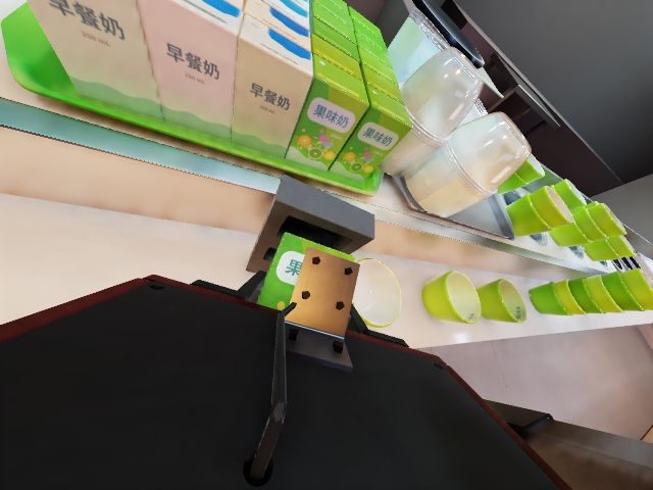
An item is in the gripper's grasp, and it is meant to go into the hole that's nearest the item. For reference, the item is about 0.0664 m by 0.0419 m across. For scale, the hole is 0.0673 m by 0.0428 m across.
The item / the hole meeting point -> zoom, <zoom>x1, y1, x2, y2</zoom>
<zoom>230, 170, 400, 340</zoom>
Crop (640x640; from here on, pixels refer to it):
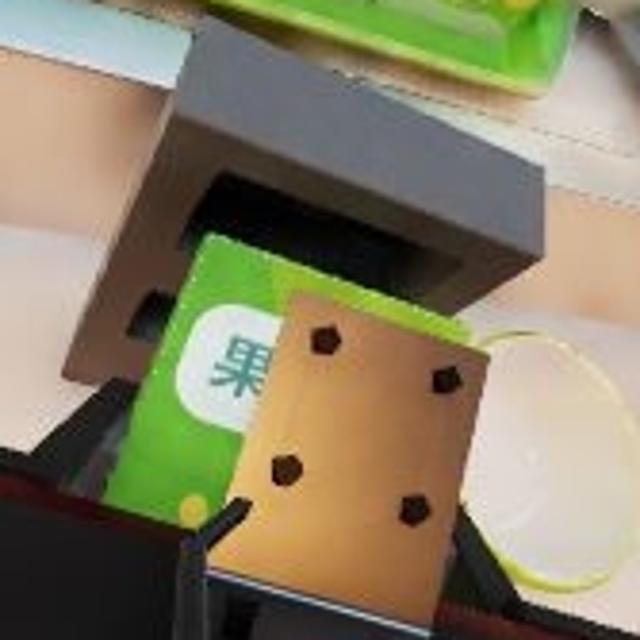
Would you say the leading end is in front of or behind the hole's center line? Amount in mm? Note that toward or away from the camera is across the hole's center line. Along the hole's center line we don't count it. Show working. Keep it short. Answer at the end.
Leading end at (322, 312), hole at (316, 255)
Gap along the axis ≈ 15.9 mm
Pushed straight in, it lands at (330, 257)
Its miss has a component of 0.0 px away from the viewer
Scale that way ≈ 1.91 px/mm
Offset = 0.0 / 1.91 = 0.0 mm
Answer: 0.0 mm
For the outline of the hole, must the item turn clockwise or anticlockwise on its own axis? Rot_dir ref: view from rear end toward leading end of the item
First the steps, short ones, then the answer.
Across its leading end, its midline runs from (198, 268) to (440, 354)
Matched to the hole, that would run from (202, 258) to (430, 360)
So it's rolled about 10° anticlockwise
Answer: clockwise
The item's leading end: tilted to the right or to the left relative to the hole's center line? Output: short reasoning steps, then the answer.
Leading end at (322, 312)
10 mm back along its center line: (311, 347)
If it were straight, that would be at (316, 349)
The difference has a component of 4.8 px to the left
At about 4.09 px/mm, that's 4.8 / 4.09 = 1.2 mm
Its rear end leans asin(1.2 / 10) = 7° that way, so its leading end points to the right
Answer: right
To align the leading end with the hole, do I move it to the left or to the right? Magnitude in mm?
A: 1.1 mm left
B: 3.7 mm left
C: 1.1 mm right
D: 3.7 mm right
B
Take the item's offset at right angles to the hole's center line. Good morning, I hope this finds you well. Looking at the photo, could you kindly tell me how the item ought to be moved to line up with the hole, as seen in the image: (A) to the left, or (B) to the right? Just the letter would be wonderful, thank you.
A
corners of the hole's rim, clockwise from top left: (218, 167), (470, 263), (390, 320), (171, 248)
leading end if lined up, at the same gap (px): (307, 310)
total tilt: 7°
